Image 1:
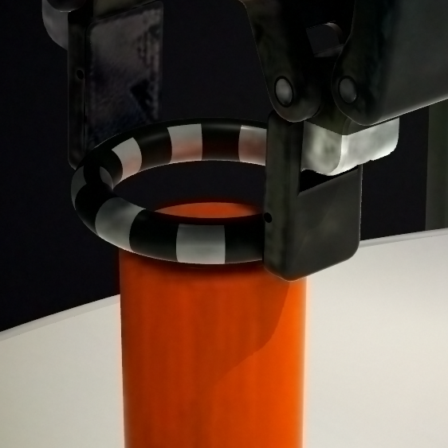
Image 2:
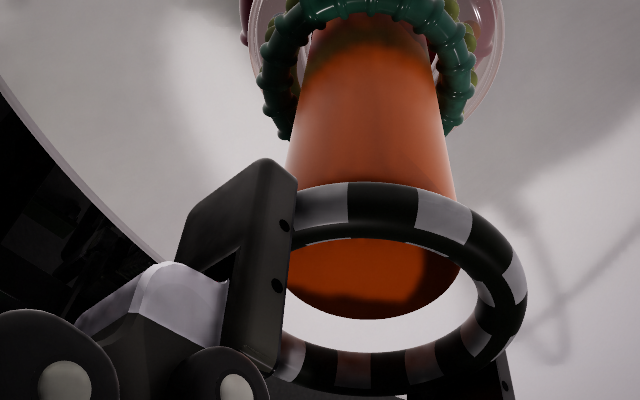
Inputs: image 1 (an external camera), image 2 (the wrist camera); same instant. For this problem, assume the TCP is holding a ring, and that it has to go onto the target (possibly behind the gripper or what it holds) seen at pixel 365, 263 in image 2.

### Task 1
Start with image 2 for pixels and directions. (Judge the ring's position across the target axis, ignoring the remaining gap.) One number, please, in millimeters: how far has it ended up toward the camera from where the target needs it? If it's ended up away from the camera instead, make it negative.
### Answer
-0.7 mm
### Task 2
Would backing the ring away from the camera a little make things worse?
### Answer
Yes
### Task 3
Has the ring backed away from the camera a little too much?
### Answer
Yes
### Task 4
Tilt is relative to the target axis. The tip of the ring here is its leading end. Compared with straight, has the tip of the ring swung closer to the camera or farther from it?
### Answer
closer
